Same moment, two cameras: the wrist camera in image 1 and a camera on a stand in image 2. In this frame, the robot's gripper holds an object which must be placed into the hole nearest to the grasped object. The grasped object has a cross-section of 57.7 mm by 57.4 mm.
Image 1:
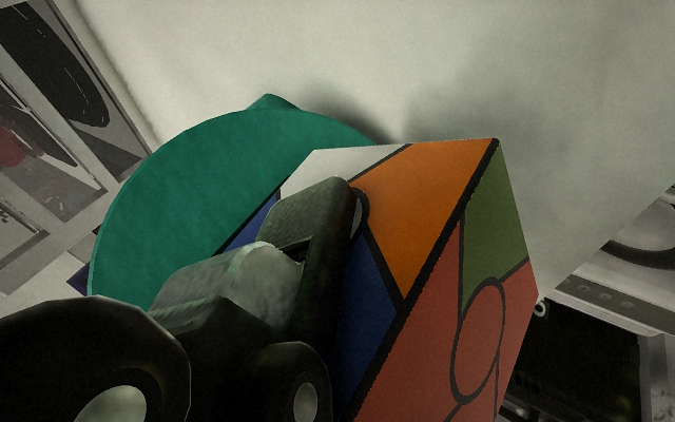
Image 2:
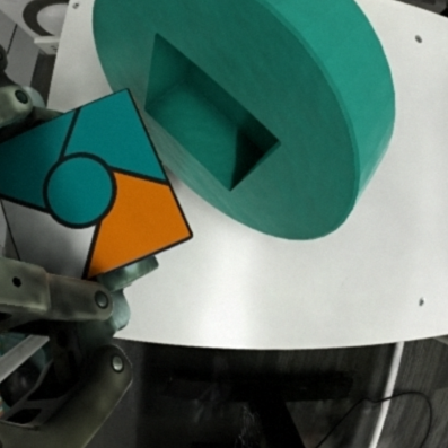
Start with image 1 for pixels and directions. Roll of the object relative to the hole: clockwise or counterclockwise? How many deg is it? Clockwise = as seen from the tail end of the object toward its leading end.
0°
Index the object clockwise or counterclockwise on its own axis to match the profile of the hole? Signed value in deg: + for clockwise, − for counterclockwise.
0
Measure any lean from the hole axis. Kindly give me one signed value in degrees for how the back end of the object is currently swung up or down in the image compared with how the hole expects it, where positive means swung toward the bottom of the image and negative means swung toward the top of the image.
+8°
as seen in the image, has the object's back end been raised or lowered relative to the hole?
it's been lowered.
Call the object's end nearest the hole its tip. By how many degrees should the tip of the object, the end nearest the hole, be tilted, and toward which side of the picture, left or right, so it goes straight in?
22° to the right
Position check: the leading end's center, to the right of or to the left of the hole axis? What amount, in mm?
left, 1.1 mm
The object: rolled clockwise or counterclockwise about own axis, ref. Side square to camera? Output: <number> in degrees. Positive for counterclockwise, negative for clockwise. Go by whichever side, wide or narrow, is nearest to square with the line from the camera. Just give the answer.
-18
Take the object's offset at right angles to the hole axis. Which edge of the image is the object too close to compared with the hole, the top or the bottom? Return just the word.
top
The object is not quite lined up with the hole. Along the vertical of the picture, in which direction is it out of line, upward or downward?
Upward
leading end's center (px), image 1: [309, 268]
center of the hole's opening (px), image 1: [295, 275]
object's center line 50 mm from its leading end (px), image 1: [445, 325]
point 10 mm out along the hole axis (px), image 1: [300, 279]
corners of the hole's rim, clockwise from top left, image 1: [289, 173], [385, 264], [300, 379], [180, 289]
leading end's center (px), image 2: [160, 176]
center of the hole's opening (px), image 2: [198, 122]
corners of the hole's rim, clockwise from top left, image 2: [155, 31], [282, 143], [229, 191], [144, 110]
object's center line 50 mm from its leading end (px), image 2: [50, 222]
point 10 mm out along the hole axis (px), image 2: [183, 136]
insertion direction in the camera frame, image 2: [0.68, -0.66, 0.32]
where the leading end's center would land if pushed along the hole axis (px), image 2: [205, 134]
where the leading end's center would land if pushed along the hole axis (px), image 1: [292, 260]
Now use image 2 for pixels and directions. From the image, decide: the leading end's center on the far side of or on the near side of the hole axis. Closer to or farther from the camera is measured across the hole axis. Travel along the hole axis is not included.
far side
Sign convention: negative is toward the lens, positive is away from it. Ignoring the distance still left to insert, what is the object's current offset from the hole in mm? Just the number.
3.2
